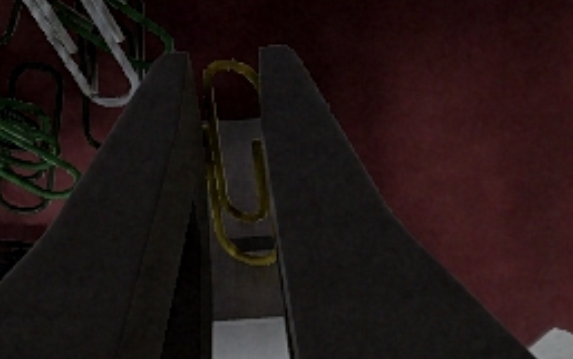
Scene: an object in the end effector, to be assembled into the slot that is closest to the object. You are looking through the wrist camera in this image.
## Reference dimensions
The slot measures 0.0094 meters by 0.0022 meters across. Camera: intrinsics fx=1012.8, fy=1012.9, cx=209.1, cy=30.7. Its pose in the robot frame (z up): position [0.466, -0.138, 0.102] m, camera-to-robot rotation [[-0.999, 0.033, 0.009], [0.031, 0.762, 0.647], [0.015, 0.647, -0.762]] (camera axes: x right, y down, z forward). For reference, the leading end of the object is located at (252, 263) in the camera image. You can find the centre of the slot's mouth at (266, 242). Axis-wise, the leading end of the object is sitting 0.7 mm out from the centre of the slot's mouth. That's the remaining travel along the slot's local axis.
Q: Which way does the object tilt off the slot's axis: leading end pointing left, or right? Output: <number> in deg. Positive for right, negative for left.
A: 1
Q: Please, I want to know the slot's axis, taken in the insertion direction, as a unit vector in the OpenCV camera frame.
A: [0.10, 0.76, 0.65]
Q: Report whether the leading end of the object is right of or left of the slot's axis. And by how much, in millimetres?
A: 1.9 mm left
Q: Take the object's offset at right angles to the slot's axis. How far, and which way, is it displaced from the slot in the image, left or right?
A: 1.9 mm left
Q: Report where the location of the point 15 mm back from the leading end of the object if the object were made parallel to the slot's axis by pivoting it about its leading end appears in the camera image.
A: (242, 176)
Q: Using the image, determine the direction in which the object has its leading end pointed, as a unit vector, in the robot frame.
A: [-0.08, 0.99, 0.09]
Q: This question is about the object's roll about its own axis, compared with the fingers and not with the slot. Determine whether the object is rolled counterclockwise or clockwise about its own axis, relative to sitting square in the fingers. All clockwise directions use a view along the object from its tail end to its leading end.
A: clockwise
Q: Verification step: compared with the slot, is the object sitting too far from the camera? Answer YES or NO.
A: NO
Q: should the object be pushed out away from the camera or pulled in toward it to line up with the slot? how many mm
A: pushed out away from the camera, 3.2 mm
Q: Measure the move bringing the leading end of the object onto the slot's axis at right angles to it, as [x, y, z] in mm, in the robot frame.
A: [-1.8, -0.1, -3.3]
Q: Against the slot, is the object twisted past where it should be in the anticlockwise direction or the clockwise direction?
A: clockwise
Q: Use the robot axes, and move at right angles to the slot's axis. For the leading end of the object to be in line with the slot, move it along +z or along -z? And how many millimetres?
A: 3.3 mm -z
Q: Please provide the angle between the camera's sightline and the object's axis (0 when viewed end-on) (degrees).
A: 42
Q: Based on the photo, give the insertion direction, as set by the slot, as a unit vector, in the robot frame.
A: [-0.06, 1.00, 0.00]
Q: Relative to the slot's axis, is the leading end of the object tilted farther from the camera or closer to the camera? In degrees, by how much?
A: 5° closer
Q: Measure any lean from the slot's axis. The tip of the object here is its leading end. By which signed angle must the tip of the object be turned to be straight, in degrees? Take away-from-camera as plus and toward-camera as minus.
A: +5°
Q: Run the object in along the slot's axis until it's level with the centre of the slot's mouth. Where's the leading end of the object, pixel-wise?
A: (252, 266)
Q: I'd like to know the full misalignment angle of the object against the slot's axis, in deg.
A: 5
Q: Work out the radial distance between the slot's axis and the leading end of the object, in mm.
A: 3.7
